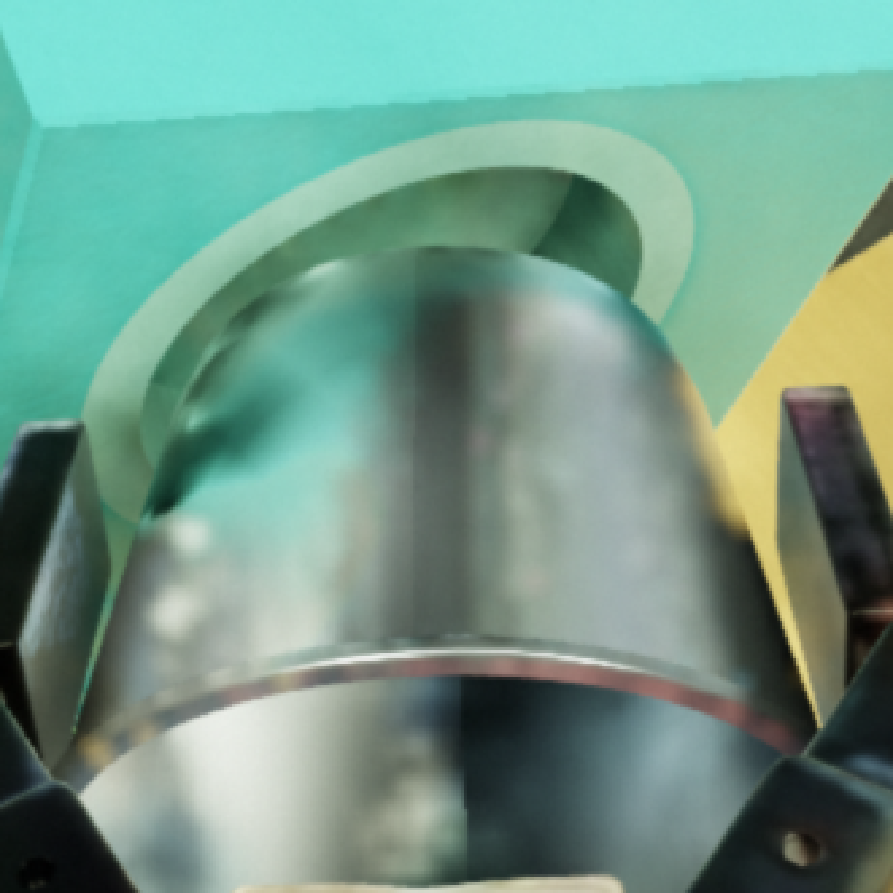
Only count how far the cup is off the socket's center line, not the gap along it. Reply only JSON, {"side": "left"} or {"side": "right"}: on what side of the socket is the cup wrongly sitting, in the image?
{"side": "right"}
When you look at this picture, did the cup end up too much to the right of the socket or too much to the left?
right
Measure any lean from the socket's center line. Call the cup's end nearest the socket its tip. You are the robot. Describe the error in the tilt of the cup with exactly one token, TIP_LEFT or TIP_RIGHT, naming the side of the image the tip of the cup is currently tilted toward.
TIP_RIGHT
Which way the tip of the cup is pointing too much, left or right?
It points too much to the right.
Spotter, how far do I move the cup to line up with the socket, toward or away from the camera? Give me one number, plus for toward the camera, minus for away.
-7.1 mm
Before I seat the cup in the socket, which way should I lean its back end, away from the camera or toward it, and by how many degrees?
Away from the camera, by 11 degrees.
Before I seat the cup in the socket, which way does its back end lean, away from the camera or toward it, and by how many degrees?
Toward the camera, by 11 degrees.
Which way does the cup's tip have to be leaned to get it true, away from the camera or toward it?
Toward
